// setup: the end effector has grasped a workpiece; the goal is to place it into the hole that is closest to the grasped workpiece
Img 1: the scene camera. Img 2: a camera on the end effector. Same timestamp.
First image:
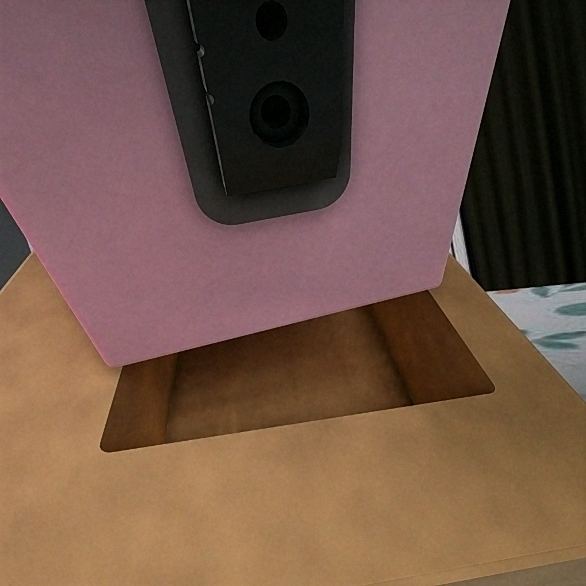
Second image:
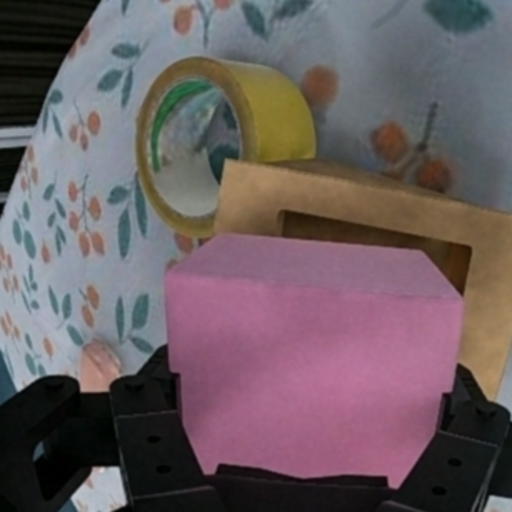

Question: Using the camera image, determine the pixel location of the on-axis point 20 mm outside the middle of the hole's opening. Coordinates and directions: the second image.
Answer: (366, 340)

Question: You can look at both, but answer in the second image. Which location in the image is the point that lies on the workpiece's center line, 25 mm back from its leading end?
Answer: (312, 365)

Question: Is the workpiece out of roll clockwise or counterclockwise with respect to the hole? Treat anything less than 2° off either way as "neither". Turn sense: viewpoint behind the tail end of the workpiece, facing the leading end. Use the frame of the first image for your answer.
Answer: counterclockwise

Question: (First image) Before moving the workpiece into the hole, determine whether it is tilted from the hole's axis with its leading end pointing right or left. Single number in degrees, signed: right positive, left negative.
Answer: 5

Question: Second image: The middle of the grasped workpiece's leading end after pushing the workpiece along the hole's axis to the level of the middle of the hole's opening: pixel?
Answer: (316, 330)

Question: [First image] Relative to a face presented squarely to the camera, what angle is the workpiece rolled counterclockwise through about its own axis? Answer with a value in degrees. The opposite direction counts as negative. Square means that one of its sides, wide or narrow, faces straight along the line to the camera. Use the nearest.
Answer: 5

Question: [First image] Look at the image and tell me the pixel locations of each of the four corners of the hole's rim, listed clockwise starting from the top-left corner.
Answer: (161, 232), (377, 217), (506, 398), (97, 452)

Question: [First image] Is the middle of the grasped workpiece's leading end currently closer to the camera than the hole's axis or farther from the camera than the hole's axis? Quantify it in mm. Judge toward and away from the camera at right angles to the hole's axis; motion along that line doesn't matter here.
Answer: 15.6 mm farther

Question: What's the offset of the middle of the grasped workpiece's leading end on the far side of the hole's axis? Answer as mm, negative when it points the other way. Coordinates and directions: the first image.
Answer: 15.6

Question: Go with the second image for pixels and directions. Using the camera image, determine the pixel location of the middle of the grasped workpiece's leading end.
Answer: (315, 335)

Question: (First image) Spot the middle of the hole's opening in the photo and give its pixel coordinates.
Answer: (287, 293)

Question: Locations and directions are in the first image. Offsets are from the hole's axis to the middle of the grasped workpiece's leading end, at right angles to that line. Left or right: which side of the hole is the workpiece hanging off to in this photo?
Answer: left

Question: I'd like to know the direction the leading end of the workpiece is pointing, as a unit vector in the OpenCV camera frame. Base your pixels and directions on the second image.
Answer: [0.02, -0.18, 0.98]

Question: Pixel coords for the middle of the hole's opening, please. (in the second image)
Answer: (361, 323)

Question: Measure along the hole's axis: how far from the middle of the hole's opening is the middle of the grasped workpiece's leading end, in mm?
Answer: 6.1 mm

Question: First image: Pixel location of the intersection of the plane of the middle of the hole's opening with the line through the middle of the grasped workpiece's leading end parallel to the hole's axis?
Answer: (260, 260)

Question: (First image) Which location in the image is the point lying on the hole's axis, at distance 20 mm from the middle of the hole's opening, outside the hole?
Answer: (286, 221)

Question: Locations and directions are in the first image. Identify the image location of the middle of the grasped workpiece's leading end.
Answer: (259, 241)

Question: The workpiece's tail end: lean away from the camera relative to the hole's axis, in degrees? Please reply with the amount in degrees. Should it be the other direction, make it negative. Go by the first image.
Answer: 0

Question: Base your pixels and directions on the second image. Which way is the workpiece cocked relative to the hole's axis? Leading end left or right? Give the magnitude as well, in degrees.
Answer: 2° right
